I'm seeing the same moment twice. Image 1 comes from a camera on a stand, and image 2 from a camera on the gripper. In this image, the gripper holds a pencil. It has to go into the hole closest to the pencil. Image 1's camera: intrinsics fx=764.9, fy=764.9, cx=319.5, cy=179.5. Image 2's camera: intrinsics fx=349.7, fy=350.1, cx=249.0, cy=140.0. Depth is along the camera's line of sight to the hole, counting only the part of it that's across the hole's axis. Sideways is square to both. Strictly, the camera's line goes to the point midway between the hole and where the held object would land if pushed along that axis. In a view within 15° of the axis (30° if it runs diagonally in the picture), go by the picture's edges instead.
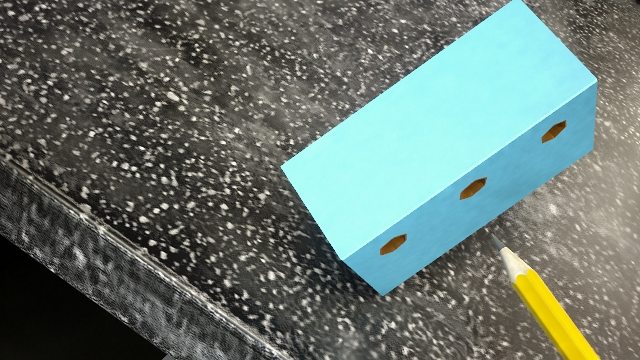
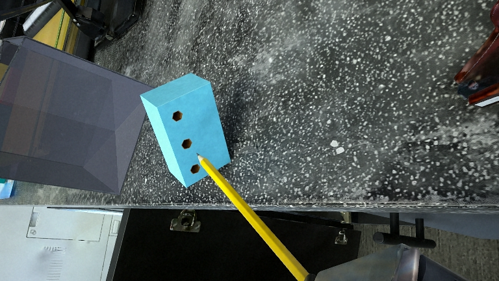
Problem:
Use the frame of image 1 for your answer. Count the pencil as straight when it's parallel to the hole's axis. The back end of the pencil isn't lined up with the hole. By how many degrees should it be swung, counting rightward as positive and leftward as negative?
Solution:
+1.8°
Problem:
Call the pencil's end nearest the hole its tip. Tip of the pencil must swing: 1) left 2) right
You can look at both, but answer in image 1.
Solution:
1
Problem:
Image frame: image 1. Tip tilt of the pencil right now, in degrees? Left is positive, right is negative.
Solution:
-1.8°
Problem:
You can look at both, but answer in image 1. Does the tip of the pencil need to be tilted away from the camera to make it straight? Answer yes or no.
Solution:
no
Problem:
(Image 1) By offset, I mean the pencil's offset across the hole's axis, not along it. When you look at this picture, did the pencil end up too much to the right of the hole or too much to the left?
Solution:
left
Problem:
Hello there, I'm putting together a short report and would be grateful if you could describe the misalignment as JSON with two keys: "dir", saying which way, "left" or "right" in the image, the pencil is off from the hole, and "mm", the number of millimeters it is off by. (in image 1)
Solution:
{"dir": "left", "mm": 4}
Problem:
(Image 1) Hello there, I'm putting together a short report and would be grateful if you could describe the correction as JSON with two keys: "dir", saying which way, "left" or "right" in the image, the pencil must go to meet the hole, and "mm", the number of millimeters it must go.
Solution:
{"dir": "right", "mm": 4}
